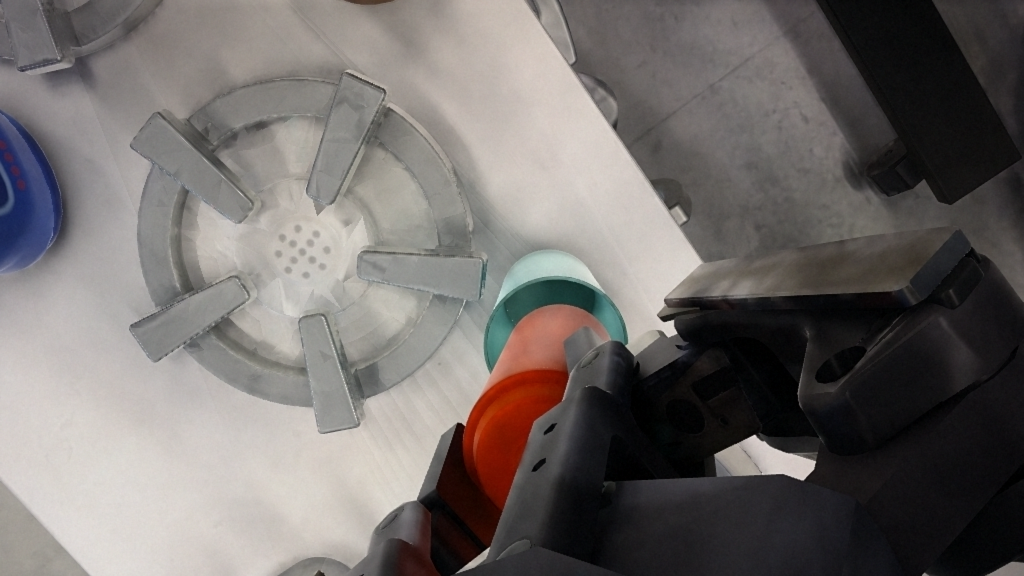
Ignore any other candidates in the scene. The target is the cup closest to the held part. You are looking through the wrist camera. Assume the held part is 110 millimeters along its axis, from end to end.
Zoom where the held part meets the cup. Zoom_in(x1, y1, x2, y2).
zoom_in(430, 210, 700, 480)
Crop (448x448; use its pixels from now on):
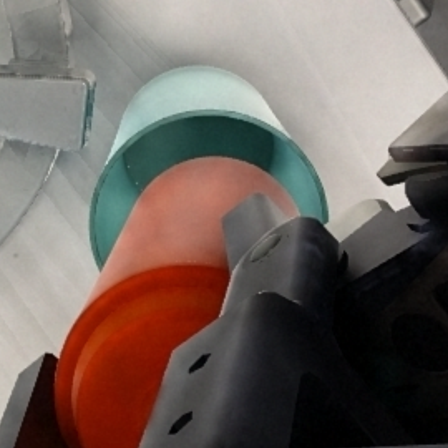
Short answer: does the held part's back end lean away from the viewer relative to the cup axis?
No
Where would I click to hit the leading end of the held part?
[215, 243]
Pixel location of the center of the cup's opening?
[208, 226]
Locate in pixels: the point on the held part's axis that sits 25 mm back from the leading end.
[210, 277]
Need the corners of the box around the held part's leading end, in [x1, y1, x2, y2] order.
[126, 155, 305, 329]
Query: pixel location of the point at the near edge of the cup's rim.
[193, 116]
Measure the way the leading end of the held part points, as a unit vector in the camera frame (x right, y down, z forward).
[0.10, -0.15, 0.98]
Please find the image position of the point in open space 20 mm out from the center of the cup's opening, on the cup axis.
[213, 260]
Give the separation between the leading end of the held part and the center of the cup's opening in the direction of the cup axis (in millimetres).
11
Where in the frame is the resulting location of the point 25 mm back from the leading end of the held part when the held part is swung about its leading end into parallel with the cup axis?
[222, 290]
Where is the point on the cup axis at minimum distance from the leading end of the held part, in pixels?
[211, 244]
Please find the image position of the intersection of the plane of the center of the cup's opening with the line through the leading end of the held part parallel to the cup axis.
[213, 225]
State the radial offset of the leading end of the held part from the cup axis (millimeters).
1
